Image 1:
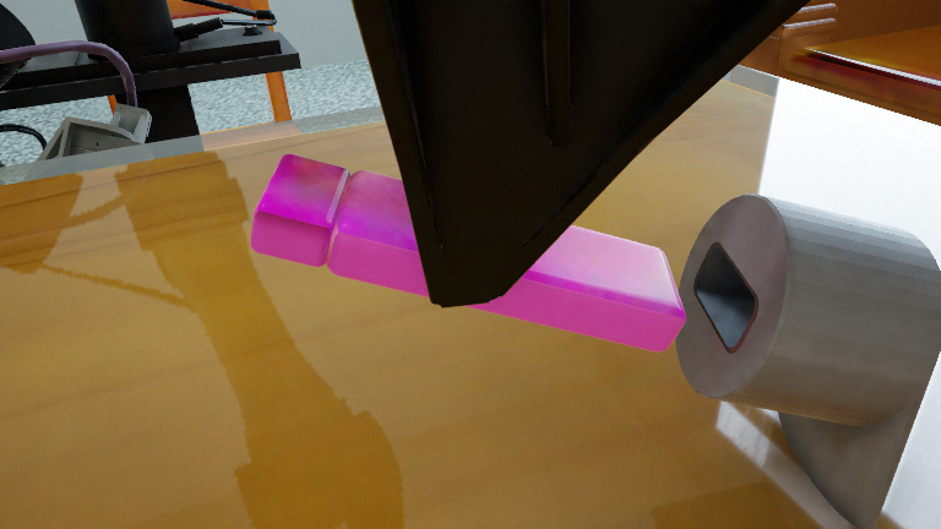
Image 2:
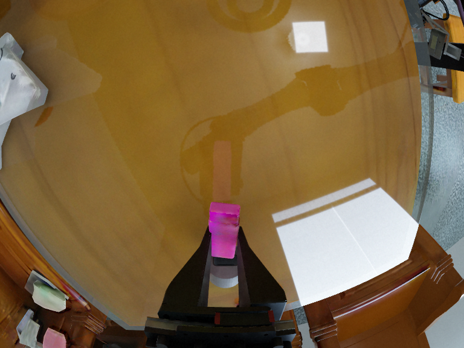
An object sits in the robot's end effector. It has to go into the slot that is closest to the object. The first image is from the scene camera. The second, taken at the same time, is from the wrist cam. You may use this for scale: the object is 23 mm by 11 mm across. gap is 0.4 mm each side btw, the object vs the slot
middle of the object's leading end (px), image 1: (668, 300)
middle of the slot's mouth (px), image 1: (723, 294)
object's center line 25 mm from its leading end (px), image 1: (548, 270)
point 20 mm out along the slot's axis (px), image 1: (629, 275)
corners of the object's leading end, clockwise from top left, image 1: (668, 247), (693, 320), (667, 358), (646, 284)
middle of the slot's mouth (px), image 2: (225, 260)
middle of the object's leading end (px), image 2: (222, 253)
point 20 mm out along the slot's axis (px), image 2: (226, 251)
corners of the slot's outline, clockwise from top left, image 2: (214, 255), (237, 255), (237, 265), (214, 265)
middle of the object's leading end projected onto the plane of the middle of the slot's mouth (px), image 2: (222, 258)
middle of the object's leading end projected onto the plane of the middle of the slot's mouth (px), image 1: (724, 312)

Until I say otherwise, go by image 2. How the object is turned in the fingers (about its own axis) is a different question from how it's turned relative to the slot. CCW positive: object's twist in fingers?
-6°

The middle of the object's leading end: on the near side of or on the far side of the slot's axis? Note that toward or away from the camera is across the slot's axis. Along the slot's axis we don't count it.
far side

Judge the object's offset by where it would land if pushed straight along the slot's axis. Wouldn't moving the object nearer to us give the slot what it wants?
Yes

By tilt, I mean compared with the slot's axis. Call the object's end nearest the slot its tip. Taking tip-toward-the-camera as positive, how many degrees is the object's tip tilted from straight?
-2 degrees

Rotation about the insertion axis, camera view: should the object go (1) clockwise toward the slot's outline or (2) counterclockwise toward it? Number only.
2

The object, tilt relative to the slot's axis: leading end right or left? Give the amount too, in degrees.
0°

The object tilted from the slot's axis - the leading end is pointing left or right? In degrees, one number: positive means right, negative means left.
0

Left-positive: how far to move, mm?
-3.4 mm

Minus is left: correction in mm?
3.4 mm
